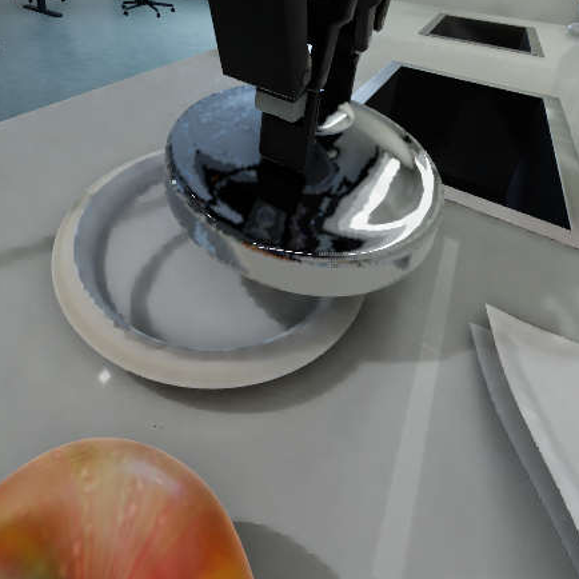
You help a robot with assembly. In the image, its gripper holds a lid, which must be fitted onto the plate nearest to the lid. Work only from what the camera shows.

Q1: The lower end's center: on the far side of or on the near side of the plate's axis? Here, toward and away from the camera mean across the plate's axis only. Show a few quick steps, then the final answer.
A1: Lower end at (295, 173), plate at (217, 217)
Gap along the axis ≈ 26.2 mm
Pushed straight on, it lands at (289, 216)
Its miss has a component of 10.2 px to the far side
Scale that way ≈ 1.34 px/mm
Offset = 10.2 / 1.34 = 7.6 mm
=> Far side
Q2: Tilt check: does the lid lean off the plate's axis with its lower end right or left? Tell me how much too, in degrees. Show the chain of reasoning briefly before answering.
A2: Lower end at (295, 173)
10 mm back along its center line: (298, 157)
If it were straight, that would be at (298, 156)
The difference has a component of 0.7 px right
At about 2.05 px/mm, that's 0.7 / 2.05 = 0.3 mm
Its back end leans asin(0.3 / 10) = 2° that way, so its lower end points left
=> Left, 2 degrees
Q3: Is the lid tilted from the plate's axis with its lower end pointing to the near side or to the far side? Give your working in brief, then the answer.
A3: If it were straight, the lid would be seen about 56° from end-on
It's seen about 51° from end-on
Its back end leans 56 - 51 = 5° to the near side, so its lower end points to the far side
=> Far side
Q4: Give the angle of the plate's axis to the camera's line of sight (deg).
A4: 49 degrees
